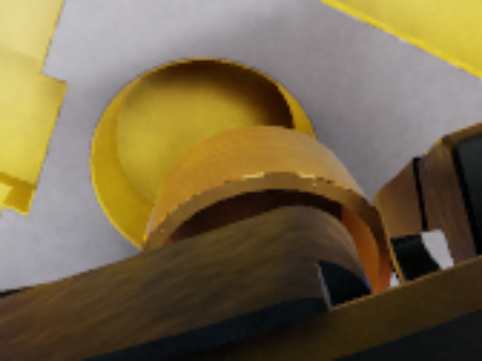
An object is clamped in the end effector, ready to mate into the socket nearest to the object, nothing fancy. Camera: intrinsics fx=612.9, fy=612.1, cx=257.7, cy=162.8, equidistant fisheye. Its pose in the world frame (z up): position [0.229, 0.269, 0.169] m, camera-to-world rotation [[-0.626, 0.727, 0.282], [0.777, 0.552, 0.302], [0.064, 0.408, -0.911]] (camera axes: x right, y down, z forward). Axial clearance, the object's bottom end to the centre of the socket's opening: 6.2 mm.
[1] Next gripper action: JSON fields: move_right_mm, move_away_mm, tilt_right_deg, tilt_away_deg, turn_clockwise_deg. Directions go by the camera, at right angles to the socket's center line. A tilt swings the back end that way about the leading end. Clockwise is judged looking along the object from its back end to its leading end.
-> {"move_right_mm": -12.1, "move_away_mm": -8.9, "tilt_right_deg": -3, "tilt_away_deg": -9, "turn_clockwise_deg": 0}
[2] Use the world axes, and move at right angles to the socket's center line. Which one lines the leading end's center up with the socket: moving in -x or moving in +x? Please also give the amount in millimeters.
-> +x, 1.0 mm
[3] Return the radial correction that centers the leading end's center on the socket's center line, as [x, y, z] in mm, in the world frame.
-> [1.0, -15.0, 0.0]
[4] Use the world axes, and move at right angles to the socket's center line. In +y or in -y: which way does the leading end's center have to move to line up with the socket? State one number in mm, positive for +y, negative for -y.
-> -15.0
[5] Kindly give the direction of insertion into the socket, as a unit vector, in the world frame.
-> [0.00, 0.00, -1.00]
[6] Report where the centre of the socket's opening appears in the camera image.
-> (204, 171)
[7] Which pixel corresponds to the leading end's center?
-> (254, 211)
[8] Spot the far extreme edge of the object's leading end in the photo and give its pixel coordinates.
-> (255, 282)
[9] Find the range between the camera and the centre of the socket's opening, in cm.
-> 15.6 cm
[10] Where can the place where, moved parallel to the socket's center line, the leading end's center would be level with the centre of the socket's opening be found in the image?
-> (253, 199)
